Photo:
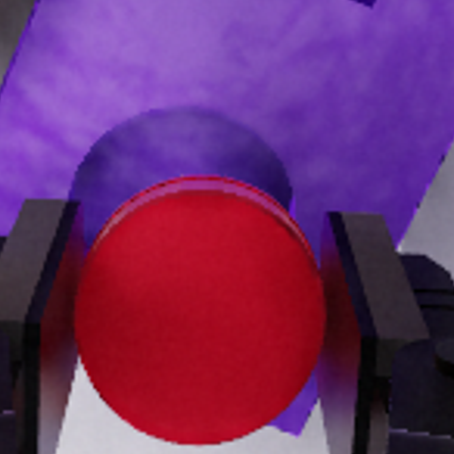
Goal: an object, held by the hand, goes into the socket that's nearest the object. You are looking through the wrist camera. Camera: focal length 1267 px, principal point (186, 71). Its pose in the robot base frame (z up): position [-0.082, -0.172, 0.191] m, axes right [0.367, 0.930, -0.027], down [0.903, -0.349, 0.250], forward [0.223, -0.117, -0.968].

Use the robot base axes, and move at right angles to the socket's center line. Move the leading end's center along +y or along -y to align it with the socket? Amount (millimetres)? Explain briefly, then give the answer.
Move right ≈ -3.2 mm, along [0.42, 0.91, 0.00]
Move to the far side ≈ -1.5 mm, along [0.91, -0.42, 0.00]
y: -3.2 × 0.91 + -1.5 × -0.42 = -2.3 mm
Answer: -y, 2.3 mm
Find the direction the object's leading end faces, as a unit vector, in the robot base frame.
[0.22, -0.10, -0.97]
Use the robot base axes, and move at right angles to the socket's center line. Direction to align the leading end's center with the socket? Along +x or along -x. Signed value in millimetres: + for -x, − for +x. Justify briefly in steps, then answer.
Move right ≈ -3.2 mm, along [0.42, 0.91, 0.00]
Move to the far side ≈ -1.5 mm, along [0.91, -0.42, 0.00]
x: -3.2 × 0.42 + -1.5 × 0.91 = -2.7 mm
Answer: 2.7
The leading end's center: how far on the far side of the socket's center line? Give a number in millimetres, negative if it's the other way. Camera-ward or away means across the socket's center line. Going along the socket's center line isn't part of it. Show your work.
Leading end at (199, 296), socket at (180, 218)
Gap along the axis ≈ 22.4 mm
Pushed straight in, it lands at (202, 229)
Its miss has a component of 10.1 px to the far side
Scale that way ≈ 6.6 px/mm
Offset = 10.1 / 6.6 = 1.5 mm
Answer: 1.5
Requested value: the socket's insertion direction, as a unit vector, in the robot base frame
[0.00, 0.00, -1.00]
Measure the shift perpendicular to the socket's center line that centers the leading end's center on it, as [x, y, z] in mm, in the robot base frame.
[-2.8, -2.3, 0.0]
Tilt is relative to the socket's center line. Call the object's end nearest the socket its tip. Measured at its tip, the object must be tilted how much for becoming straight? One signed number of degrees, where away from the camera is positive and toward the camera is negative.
-14°
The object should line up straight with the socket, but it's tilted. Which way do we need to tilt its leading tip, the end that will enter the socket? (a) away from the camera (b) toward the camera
b
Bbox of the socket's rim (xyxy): [66, 106, 294, 324]
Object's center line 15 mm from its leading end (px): (198, 321)
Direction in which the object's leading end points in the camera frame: [0.02, -0.01, 1.00]
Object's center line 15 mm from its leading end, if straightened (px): (197, 352)
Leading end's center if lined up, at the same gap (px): (174, 283)
